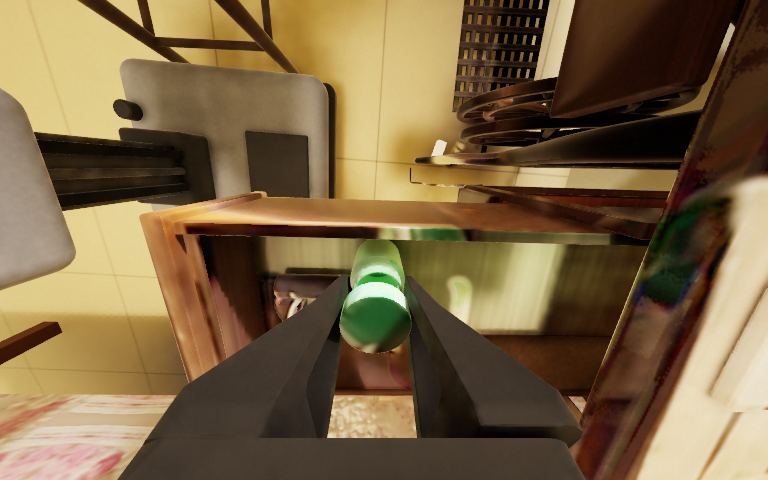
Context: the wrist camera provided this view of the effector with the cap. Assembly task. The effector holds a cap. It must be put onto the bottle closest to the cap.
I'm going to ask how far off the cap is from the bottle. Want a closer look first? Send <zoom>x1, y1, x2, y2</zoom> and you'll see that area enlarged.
<zoom>330, 250, 440, 360</zoom>
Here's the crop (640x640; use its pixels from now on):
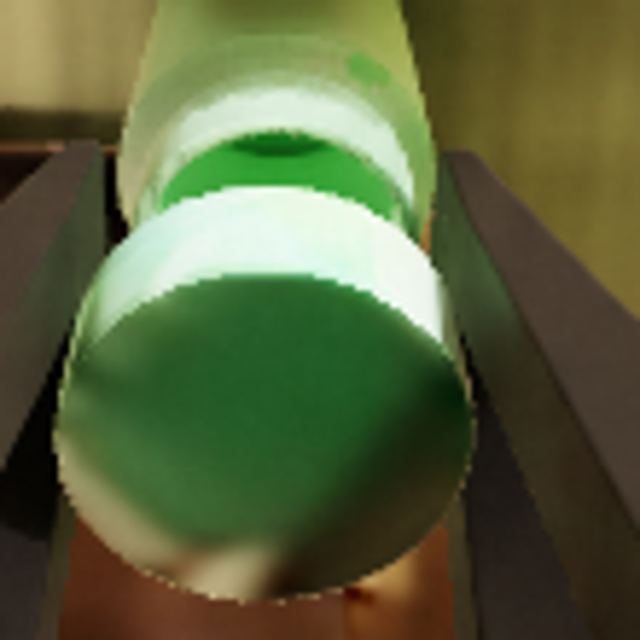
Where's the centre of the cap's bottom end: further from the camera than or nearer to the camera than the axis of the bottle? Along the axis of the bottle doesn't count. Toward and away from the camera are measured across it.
further
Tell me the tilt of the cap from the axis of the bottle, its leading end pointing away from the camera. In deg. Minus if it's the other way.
-3
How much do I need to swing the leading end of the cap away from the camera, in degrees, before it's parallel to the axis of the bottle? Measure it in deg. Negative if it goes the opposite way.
3
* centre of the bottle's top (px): (275, 253)
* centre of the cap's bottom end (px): (266, 346)
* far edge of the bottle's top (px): (272, 380)
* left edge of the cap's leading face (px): (75, 345)
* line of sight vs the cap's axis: 38°
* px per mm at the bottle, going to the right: 11.8
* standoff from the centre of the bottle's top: 10.2 mm
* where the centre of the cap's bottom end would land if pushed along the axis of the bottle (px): (268, 274)
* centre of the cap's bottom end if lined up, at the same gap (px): (274, 324)
